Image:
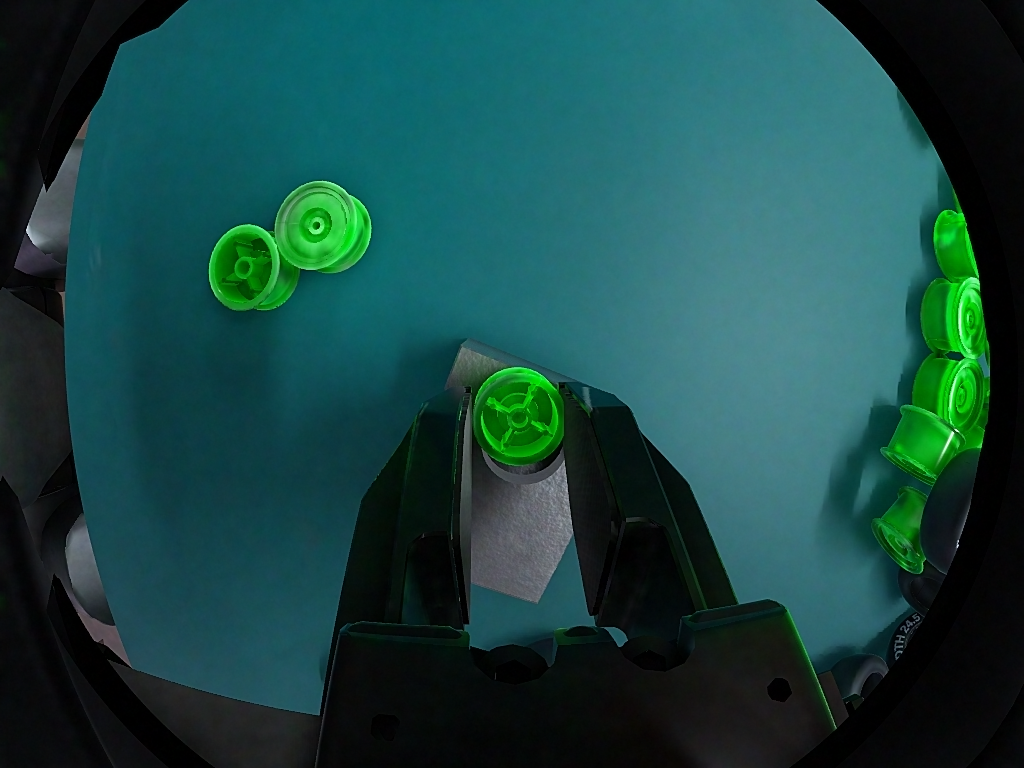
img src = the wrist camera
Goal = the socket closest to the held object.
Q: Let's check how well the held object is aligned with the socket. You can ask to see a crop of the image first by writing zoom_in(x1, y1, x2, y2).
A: zoom_in(390, 300, 660, 570)
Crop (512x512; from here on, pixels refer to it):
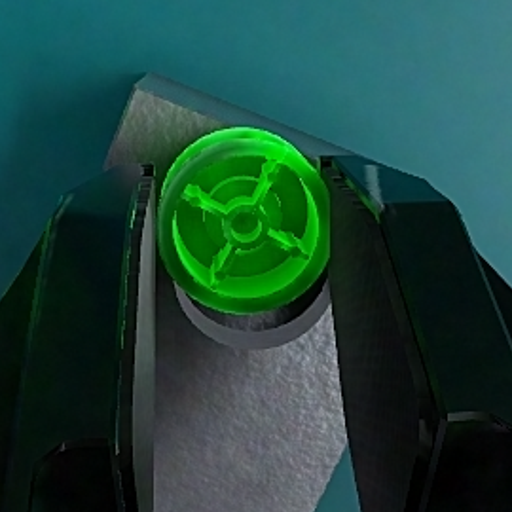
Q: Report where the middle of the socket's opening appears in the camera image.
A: (255, 273)
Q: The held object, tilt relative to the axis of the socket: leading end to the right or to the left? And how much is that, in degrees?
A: Left, 1°
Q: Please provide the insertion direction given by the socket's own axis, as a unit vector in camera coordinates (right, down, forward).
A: [-0.02, -0.15, 0.99]
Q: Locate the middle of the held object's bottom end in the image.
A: (240, 207)
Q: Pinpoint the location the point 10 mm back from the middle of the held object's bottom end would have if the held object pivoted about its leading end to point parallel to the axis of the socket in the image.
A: (243, 225)
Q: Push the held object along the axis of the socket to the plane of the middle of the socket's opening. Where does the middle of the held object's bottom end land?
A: (239, 202)
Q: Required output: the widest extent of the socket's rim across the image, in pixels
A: 165 px
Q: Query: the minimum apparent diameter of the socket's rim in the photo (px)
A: 156 px
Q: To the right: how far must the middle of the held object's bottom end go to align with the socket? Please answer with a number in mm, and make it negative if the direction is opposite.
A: 2.1
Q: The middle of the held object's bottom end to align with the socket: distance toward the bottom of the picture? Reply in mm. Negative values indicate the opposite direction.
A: 9.5
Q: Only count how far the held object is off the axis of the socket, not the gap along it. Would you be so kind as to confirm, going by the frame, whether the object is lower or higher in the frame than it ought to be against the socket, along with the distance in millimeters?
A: Higher, 9.5 mm
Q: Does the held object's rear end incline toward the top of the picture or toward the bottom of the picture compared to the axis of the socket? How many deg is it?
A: Up, 1°
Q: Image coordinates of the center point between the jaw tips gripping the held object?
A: (241, 183)
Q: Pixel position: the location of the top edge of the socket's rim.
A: (256, 192)
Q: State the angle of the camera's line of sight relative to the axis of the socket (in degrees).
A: 16°
